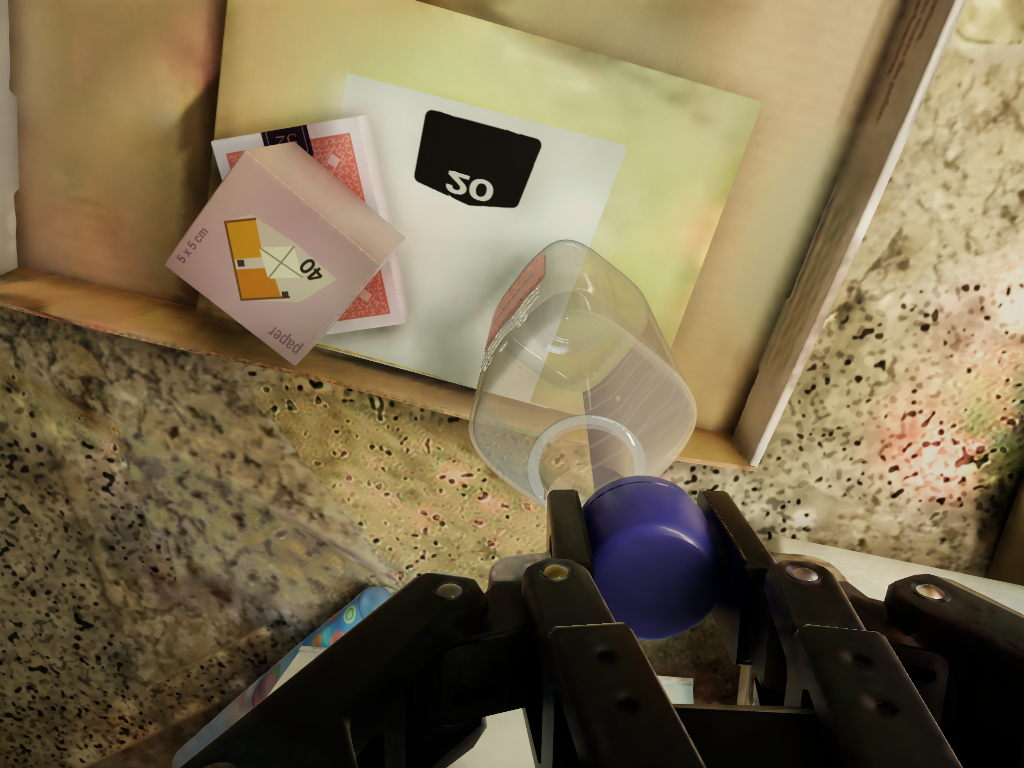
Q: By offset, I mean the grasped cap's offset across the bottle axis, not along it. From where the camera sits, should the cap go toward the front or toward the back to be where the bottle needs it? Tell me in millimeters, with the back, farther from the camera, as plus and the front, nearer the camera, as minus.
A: +1 mm
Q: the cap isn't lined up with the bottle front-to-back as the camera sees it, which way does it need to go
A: back, away from the camera
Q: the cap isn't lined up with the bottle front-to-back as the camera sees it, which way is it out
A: forward, toward the camera
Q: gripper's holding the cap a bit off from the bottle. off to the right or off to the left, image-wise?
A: to the right
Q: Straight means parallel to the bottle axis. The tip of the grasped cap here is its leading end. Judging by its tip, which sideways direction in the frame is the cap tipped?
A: Left
